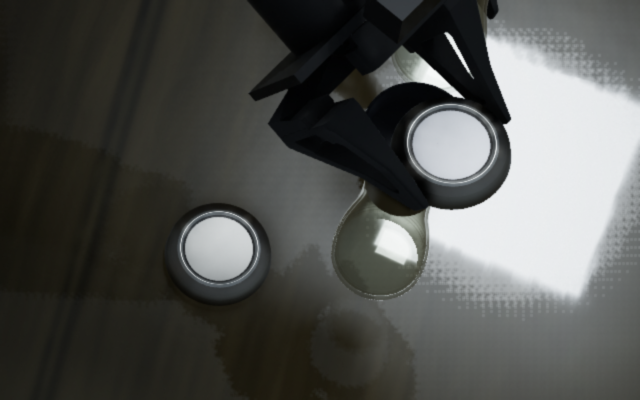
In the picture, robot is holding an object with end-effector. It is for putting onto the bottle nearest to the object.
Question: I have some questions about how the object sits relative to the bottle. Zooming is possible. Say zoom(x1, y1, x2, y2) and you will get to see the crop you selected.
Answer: zoom(340, 40, 610, 310)
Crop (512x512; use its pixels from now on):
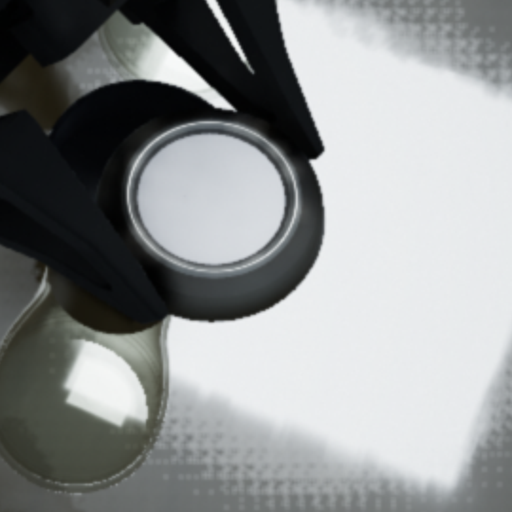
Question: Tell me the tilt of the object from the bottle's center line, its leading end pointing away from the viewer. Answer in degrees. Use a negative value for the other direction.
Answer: -3
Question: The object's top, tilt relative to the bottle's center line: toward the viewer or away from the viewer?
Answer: away
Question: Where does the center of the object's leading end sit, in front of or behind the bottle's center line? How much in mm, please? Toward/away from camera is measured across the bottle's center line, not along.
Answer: 8.8 mm in front
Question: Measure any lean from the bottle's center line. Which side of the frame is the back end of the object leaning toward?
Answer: Left
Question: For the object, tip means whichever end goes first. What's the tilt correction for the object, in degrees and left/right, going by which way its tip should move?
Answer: 6° left
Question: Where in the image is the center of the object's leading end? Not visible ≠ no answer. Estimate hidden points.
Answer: [208, 218]
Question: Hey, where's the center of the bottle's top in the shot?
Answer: [146, 175]
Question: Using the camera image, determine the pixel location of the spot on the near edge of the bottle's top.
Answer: [114, 269]
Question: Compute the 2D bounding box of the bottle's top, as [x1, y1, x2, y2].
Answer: [40, 79, 251, 273]
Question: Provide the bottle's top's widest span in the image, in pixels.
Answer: 215
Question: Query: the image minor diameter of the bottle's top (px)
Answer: 194
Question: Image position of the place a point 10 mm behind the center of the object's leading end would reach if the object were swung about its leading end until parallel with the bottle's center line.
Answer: [213, 204]
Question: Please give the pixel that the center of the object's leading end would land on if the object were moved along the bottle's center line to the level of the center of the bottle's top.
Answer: [206, 226]
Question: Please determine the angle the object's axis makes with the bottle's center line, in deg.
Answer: 6
